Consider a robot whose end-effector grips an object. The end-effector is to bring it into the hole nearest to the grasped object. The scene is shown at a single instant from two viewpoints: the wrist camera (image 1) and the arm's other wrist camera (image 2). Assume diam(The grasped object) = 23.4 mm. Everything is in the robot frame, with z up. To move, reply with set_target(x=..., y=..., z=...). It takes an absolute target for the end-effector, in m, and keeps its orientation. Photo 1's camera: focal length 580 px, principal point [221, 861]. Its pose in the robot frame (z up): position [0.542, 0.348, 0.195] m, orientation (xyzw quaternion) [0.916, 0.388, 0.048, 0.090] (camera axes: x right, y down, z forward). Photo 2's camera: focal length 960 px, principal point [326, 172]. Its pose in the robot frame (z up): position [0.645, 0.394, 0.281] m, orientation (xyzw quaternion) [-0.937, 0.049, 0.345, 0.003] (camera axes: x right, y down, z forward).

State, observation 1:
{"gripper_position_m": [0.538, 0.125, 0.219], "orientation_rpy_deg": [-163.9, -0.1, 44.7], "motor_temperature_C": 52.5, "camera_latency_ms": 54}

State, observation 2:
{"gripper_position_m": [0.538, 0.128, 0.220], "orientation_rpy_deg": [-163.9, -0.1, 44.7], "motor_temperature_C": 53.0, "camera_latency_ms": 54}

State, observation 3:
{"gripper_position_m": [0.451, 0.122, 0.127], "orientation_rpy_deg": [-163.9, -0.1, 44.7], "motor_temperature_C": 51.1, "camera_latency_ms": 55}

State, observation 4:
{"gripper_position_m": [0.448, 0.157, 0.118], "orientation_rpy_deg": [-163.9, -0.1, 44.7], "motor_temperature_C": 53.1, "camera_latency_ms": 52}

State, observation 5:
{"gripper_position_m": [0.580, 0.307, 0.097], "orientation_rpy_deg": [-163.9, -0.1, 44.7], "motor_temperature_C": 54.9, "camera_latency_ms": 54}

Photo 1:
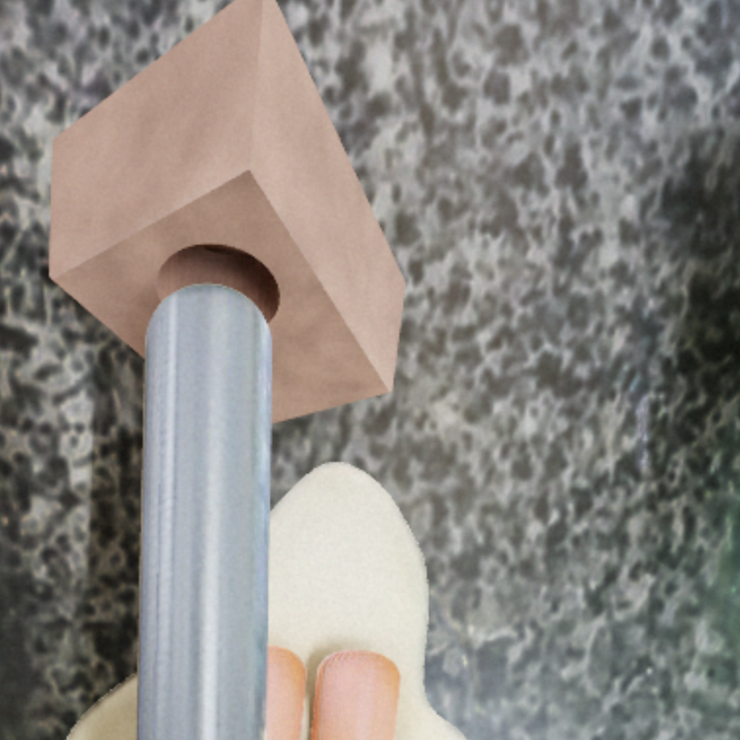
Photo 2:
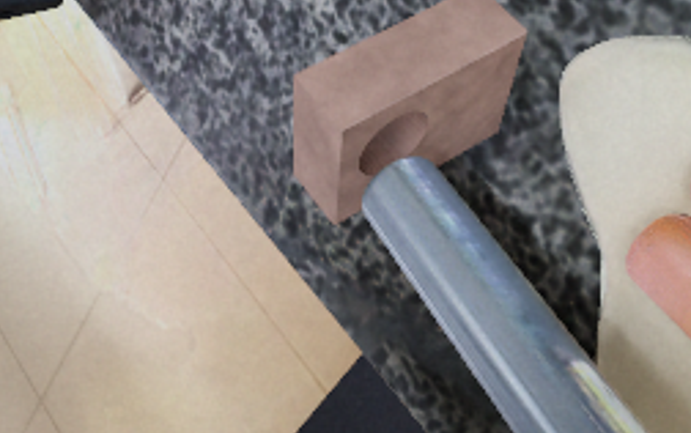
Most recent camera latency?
54 ms

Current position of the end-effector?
[0.580, 0.307, 0.097]
